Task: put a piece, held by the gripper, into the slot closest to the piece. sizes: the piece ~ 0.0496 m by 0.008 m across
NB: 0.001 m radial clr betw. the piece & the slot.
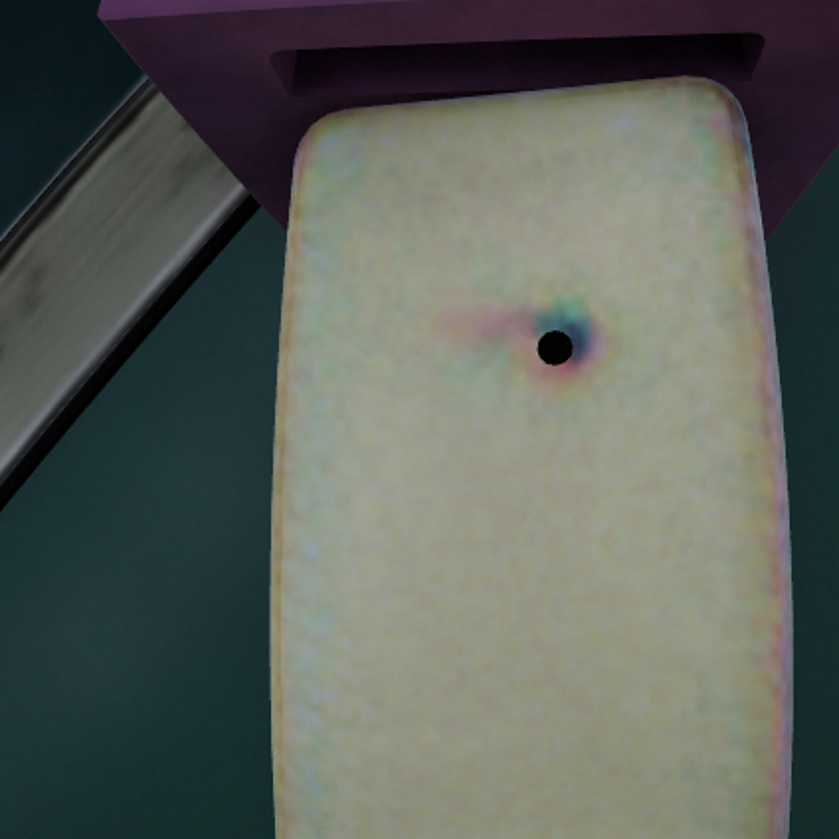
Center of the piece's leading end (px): (514, 103)
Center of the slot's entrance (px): (516, 66)
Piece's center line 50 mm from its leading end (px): (522, 576)
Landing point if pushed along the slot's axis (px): (514, 99)
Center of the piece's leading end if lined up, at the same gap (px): (516, 70)
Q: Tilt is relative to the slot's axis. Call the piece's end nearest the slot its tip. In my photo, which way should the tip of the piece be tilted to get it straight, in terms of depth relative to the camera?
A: Away from the camera
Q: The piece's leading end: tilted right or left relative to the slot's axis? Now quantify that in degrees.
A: Left, 0.4°
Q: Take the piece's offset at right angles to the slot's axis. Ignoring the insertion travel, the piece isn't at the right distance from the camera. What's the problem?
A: It's too far from the camera.
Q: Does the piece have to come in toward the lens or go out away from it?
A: in
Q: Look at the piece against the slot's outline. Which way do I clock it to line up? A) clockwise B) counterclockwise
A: A
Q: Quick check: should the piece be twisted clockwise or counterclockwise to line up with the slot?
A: clockwise
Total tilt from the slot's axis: 1.7°
